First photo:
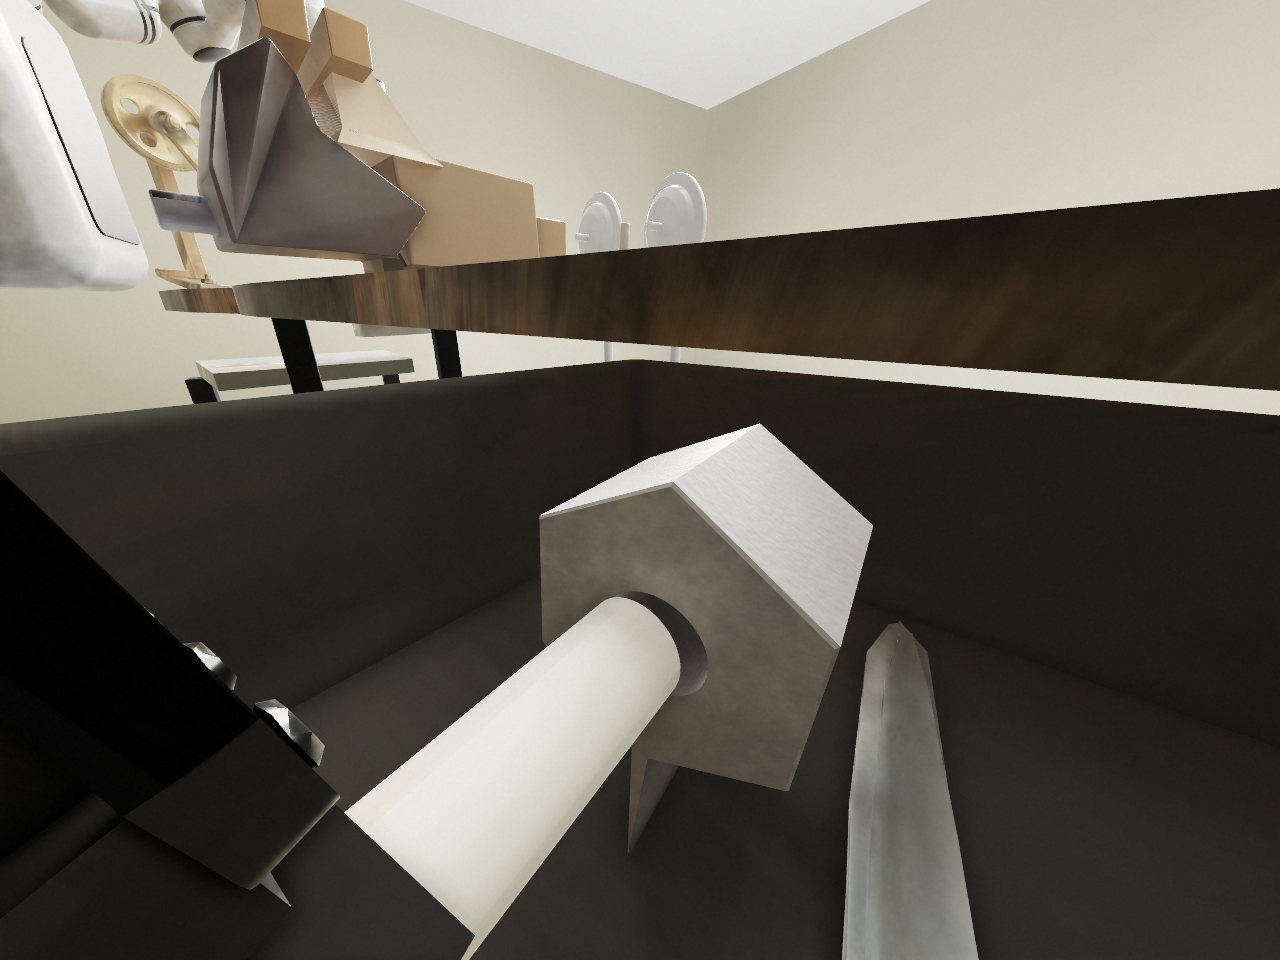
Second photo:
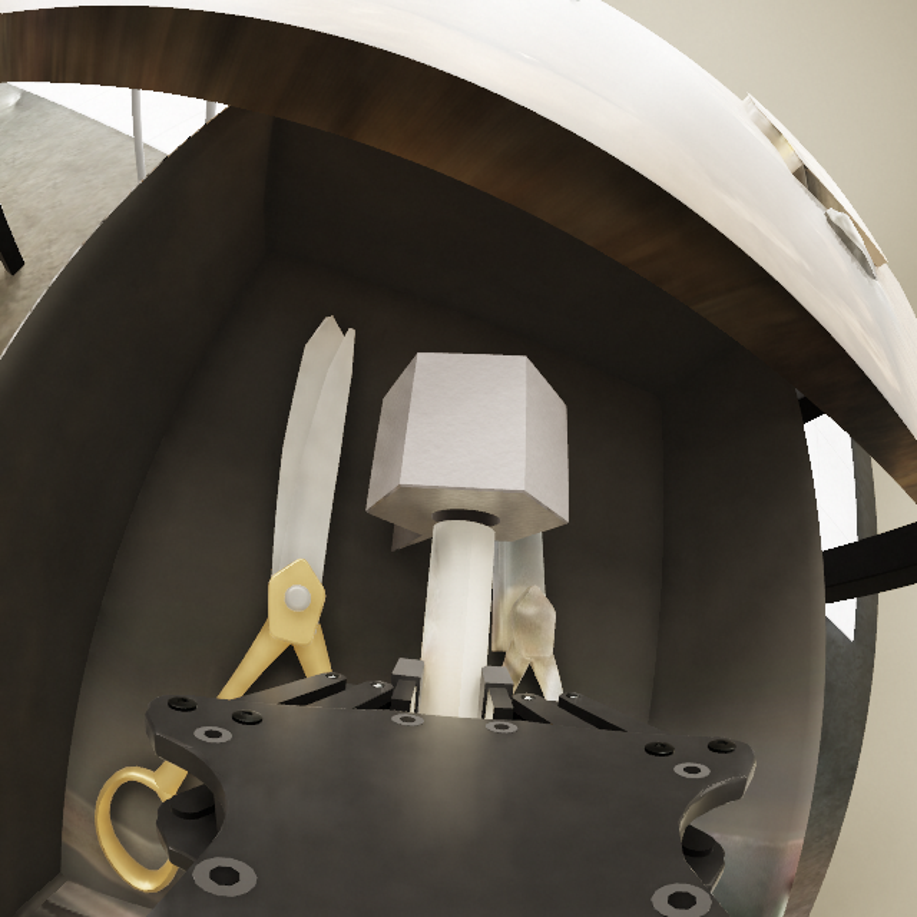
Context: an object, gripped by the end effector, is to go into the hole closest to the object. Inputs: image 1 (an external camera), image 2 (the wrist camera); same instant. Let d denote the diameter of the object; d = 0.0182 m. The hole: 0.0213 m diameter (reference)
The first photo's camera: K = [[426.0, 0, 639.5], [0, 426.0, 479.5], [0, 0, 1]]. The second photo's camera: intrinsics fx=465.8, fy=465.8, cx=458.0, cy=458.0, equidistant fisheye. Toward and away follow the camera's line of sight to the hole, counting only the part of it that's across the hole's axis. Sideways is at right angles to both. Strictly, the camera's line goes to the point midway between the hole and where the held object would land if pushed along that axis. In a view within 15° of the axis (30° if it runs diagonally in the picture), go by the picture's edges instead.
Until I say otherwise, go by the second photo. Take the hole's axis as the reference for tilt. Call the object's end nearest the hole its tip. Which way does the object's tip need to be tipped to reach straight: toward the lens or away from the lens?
Toward the lens, by 3°.
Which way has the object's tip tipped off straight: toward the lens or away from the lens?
Away from the lens, by 3°.
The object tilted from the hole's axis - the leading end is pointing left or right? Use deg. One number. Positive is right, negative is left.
0
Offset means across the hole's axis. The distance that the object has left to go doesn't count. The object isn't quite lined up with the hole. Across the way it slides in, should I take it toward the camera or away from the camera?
away
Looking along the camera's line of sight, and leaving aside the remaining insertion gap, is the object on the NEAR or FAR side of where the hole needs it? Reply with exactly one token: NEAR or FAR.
NEAR
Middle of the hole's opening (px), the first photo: (652, 644)
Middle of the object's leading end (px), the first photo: (634, 645)
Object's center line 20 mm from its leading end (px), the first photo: (548, 733)
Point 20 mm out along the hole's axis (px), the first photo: (578, 732)
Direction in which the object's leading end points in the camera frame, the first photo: [0.56, -0.27, 0.79]
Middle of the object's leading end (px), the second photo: (464, 529)
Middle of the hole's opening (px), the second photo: (465, 519)
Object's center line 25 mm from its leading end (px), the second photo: (457, 613)
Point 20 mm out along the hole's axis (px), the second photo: (460, 584)
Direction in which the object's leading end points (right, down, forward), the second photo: [0.08, -0.90, 0.44]
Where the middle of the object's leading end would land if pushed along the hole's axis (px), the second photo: (465, 516)
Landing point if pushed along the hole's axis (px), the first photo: (647, 631)
